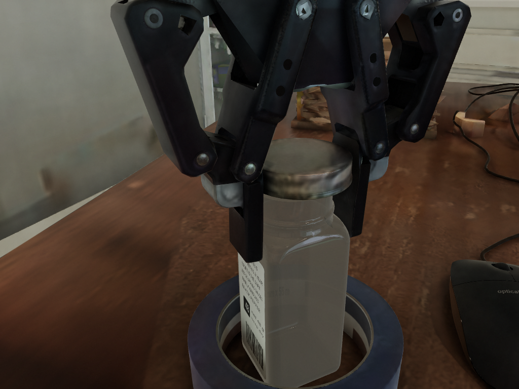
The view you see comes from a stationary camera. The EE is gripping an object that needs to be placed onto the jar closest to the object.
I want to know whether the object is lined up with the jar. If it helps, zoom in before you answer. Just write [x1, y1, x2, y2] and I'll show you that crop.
[210, 110, 370, 270]
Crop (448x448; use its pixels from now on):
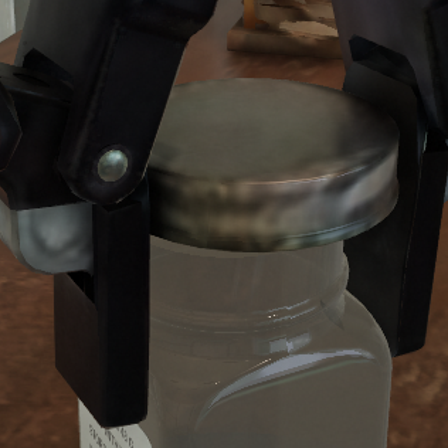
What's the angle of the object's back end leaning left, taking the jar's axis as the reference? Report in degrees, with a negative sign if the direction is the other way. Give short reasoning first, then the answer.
Bottom at [249, 188]
10 mm back along its center line: [251, 127]
If it were straight, that would be at [250, 127]
The difference has a component of 0.4 px right
At about 6.65 px/mm, that's 0.4 / 6.65 = 0.1 mm
Its back end leans asin(0.1 / 10) = 1° that way, so its bottom points left
Answer: -1
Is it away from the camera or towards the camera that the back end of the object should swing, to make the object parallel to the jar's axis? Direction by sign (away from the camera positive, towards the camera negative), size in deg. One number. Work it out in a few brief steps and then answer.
If it were straight, the object would be seen about 66° from end-on
It's seen about 66° from end-on
Its back end leans 66 - 66 = 0°
Answer: 0
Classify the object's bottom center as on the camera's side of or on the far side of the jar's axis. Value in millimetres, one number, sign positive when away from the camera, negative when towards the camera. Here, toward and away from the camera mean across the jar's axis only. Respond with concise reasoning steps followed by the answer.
Bottom at [249, 188], jar at [229, 203]
Gap along the axis ≈ 5.0 mm
Pushed straight on, it lands at [248, 217]
Its miss has a component of 13.8 px towards the camera
Scale that way ≈ 2.66 px/mm
Offset = 13.8 / 2.66 = 5.2 mm
Answer: -5.2
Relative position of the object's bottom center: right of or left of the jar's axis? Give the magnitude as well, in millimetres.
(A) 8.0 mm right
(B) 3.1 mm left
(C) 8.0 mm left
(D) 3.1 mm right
D
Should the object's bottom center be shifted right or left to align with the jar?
left
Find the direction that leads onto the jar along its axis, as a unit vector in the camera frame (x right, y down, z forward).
[0.02, 0.90, 0.44]
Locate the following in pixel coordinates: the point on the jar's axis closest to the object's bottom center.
[229, 174]
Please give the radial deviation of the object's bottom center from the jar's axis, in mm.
6.1 mm
